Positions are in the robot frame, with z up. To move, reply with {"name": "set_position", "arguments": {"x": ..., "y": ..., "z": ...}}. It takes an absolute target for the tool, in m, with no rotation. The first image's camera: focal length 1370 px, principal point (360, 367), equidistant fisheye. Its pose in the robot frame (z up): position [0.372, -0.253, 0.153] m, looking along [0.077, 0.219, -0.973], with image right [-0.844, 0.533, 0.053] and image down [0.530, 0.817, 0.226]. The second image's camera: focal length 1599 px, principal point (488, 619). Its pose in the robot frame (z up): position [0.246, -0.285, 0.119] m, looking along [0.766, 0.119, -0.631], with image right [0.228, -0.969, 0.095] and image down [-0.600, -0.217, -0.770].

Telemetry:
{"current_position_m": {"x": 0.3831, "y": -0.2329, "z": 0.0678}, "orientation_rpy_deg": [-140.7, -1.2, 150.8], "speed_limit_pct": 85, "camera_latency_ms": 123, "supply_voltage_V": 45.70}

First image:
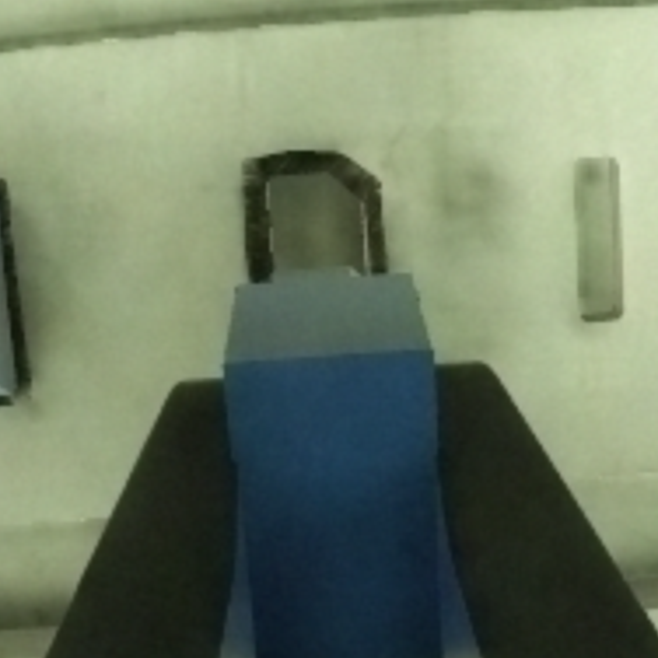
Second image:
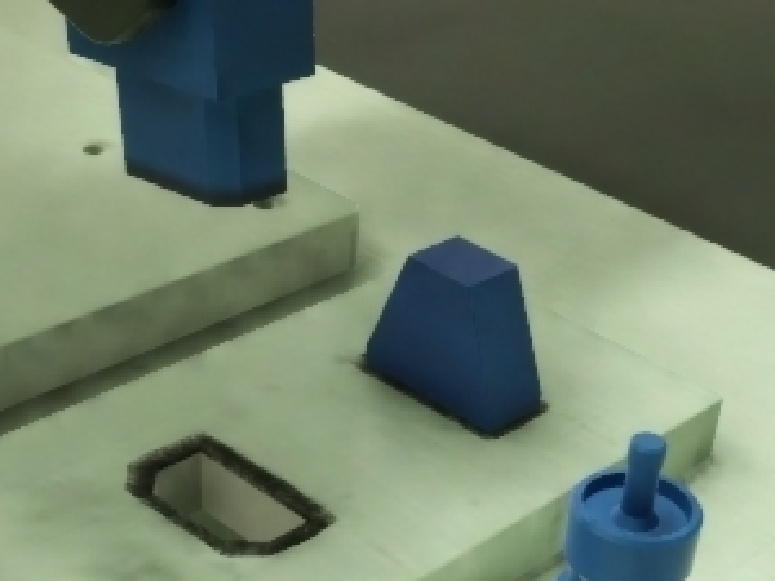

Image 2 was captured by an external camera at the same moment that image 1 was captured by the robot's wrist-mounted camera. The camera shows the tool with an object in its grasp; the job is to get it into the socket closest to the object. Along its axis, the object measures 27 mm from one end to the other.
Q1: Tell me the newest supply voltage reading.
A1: 45.70 V

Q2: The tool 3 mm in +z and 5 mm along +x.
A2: {"name": "set_position", "arguments": {"x": 0.3881, "y": -0.2329, "z": 0.0708}}
